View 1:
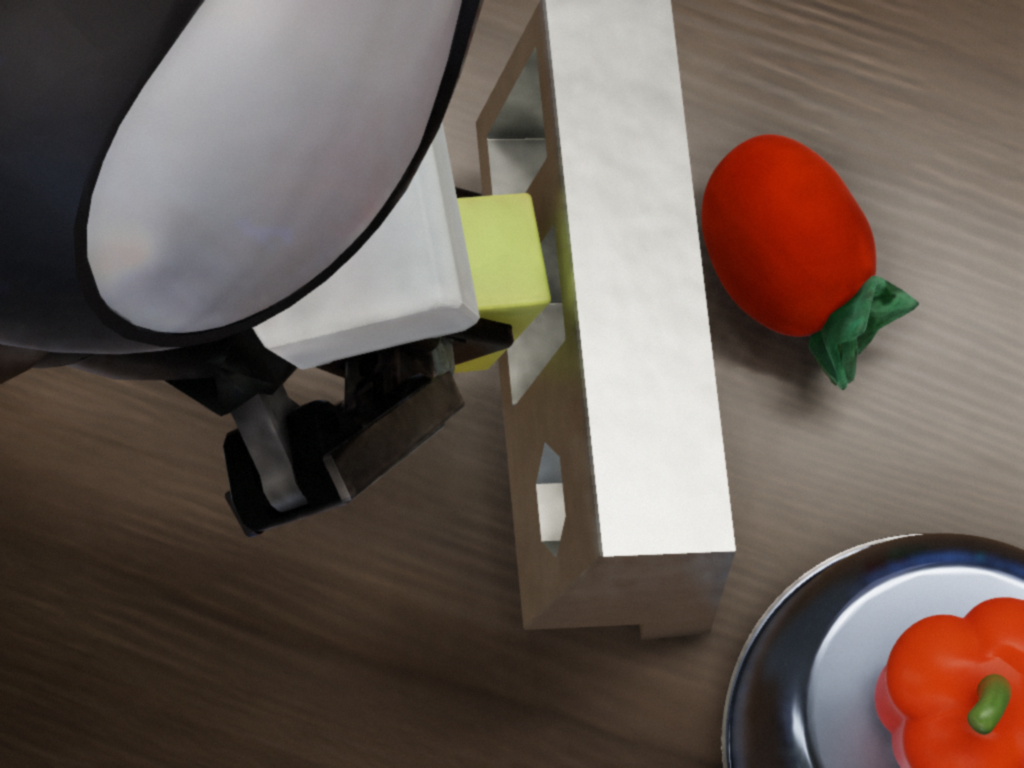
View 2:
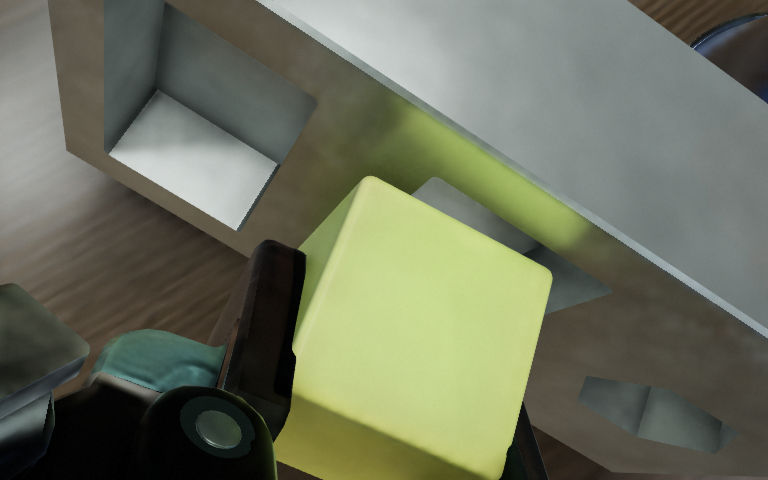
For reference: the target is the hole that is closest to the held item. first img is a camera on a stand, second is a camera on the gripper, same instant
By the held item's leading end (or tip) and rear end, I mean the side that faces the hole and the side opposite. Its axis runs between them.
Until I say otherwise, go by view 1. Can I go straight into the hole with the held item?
Not yet. Tilt the held item's rear end 4 deg toward the top of the picture and 4 deg further from the camera, pivoting on its leading end. Shift the held item 9 mm toward the bottom of the picture and 2 mm nearer to the camera. Then push it straight in.

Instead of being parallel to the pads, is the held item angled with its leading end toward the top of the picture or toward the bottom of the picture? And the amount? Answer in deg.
1 deg down

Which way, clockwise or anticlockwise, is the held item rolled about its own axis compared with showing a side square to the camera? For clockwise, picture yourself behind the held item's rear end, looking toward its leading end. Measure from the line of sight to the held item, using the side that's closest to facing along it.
anticlockwise

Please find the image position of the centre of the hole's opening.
[532, 319]

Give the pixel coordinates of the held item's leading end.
[510, 284]

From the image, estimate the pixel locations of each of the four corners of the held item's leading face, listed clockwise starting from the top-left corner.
[531, 191], [553, 303], [491, 370], [471, 266]

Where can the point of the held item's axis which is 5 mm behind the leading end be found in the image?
[492, 285]

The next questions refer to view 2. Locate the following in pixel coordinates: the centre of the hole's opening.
[435, 283]

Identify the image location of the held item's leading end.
[380, 279]

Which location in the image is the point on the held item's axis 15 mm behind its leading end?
[349, 361]

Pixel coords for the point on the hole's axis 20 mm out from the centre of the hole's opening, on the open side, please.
[388, 385]

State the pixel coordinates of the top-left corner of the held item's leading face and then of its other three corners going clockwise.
[367, 168], [558, 270], [387, 346], [258, 285]

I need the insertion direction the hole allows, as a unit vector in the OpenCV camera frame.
[0.42, -0.81, 0.41]

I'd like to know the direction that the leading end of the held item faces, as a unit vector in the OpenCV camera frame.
[0.32, -0.84, 0.43]

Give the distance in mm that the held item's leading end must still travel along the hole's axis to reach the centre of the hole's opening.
5 mm

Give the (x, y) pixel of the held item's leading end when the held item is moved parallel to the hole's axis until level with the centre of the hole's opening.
[393, 253]

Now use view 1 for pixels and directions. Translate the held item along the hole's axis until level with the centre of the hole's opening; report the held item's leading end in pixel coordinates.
[530, 283]
